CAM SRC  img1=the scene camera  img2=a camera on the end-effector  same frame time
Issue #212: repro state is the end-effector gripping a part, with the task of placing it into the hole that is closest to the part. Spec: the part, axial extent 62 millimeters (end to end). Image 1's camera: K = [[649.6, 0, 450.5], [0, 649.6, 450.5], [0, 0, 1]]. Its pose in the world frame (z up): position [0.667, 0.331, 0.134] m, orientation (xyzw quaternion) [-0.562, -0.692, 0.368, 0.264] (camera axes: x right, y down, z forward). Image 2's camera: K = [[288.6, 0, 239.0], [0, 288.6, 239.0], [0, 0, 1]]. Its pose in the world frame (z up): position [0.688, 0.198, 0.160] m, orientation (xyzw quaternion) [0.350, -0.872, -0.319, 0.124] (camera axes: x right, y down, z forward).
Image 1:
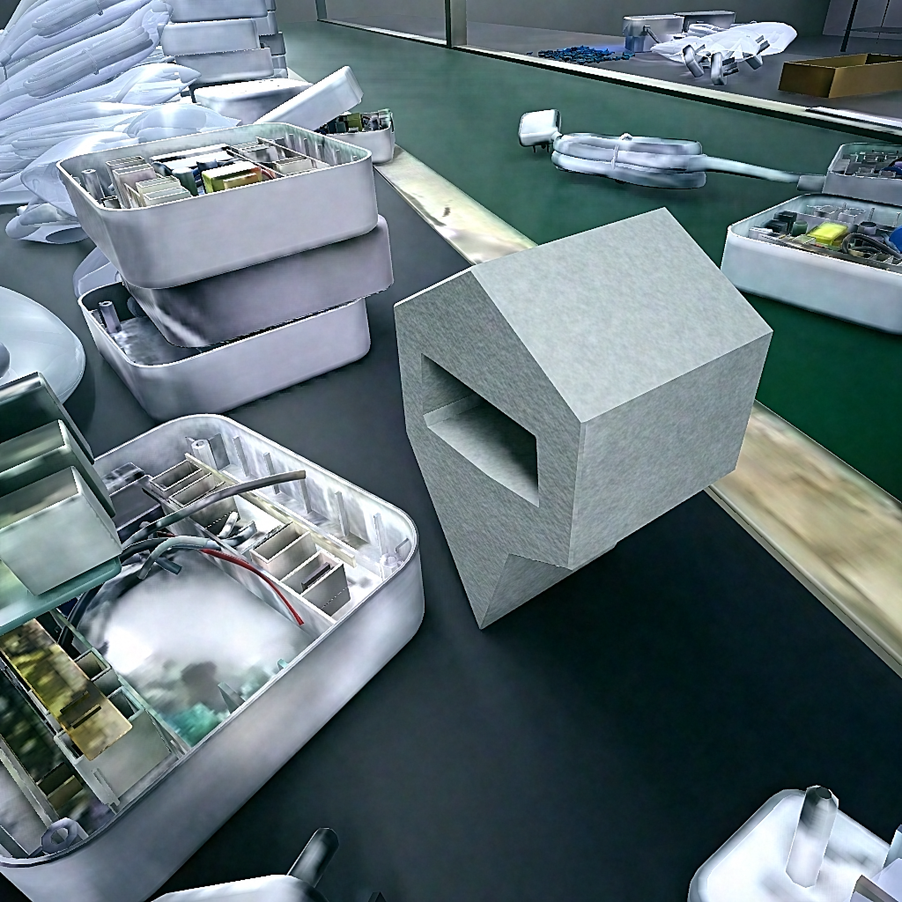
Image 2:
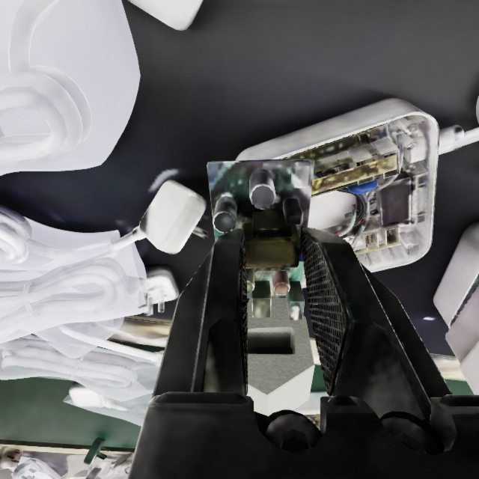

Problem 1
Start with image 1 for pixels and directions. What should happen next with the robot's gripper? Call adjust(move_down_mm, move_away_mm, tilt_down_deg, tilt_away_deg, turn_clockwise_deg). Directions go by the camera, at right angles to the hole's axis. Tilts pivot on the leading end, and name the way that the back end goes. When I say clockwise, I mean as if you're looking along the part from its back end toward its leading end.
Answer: adjust(17.8, 13.6, -4, -6, 0)
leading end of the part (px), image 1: x=87, y=462
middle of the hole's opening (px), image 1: x=474, y=428
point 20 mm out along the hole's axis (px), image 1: x=387, y=467
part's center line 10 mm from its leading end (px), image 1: x=7, y=498
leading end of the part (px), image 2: x=261, y=308
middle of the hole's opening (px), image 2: x=264, y=340
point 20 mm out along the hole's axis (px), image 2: x=263, y=322
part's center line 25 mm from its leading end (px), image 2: x=261, y=261
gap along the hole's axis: 63.9 mm
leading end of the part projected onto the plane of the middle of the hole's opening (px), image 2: x=265, y=376
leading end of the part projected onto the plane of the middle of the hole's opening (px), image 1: x=473, y=324

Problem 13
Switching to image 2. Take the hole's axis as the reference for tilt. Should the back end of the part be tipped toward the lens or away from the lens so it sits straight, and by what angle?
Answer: Toward the lens, 7°

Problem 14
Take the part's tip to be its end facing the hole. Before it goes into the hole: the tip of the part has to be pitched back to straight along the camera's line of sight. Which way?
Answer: Away from the lens
